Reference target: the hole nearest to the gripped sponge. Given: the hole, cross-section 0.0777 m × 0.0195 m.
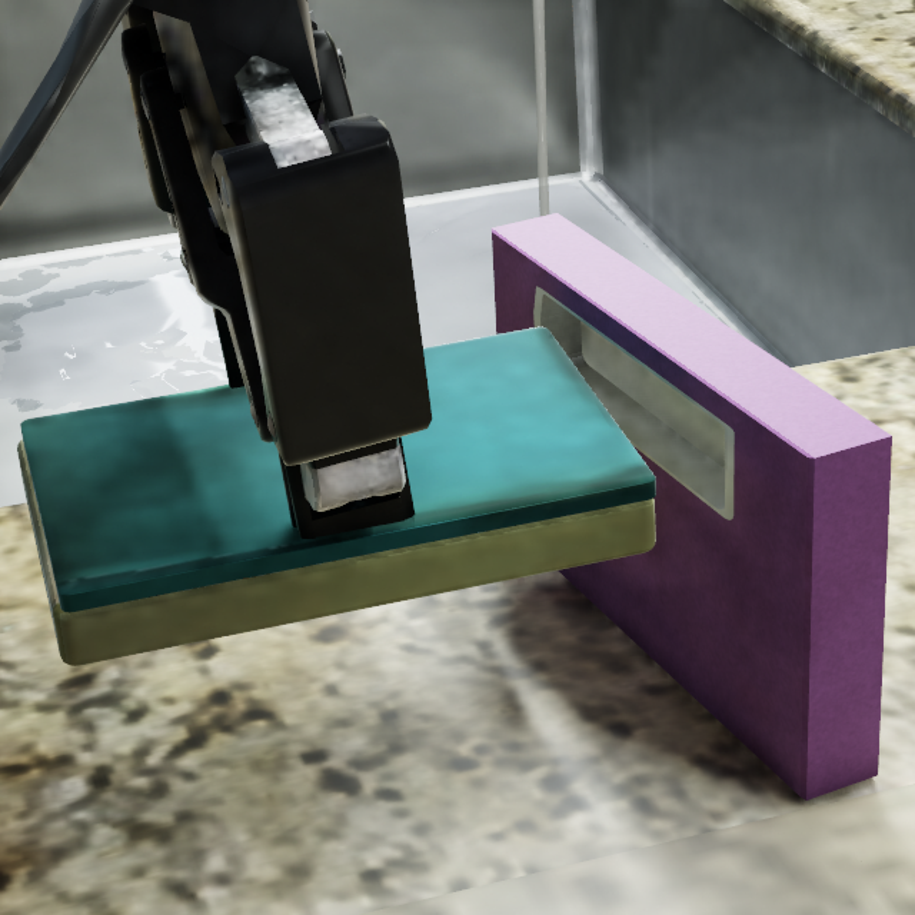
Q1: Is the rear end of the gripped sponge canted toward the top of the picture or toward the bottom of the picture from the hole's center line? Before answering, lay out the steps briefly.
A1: Leading end at (599, 431)
50 mm back along its center line: (364, 475)
If it were straight, that would be at (378, 490)
The difference has a component of 18.6 px toward the top of the picture
At about 5.0 px/mm, that's 18.6 / 5.0 = 3.7 mm
Its rear end leans asin(3.7 / 50) = 4° that way, so its leading end points toward the bottom of the picture
Answer: up
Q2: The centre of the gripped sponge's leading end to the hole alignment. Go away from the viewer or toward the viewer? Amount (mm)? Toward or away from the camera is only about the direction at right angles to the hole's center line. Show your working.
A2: Leading end at (599, 431), hole at (626, 396)
Gap along the axis ≈ 9.6 mm
Pushed straight in, it lands at (639, 420)
Its miss has a component of 6.3 px toward the viewer
Scale that way ≈ 2.1 px/mm
Offset = 6.3 / 2.1 = 3.0 mm
Answer: away, 3.0 mm
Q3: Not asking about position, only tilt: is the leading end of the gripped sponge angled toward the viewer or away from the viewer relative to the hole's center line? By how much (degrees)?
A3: toward, 10°
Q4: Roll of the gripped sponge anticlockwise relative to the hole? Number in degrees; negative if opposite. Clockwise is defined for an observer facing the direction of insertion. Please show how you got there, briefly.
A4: Across its leading end, its midline runs from (598, 395) to (600, 466)
Matched to the hole, that would run from (597, 395) to (601, 466)
So it's rolled about 1° clockwise
Answer: -1
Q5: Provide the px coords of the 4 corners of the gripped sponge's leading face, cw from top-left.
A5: (544, 322), (659, 478), (661, 552), (548, 390)
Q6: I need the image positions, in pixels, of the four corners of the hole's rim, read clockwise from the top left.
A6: (539, 290), (725, 426), (724, 514), (542, 370)
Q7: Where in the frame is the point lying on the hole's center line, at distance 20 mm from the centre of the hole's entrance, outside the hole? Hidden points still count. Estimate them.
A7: (542, 418)
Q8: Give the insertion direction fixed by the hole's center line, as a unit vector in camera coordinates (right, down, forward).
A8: [0.90, -0.24, 0.36]
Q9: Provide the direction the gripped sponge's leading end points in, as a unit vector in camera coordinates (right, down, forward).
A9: [0.96, -0.18, 0.20]
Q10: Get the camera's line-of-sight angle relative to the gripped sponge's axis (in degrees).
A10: 75°
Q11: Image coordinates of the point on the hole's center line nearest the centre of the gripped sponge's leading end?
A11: (586, 407)
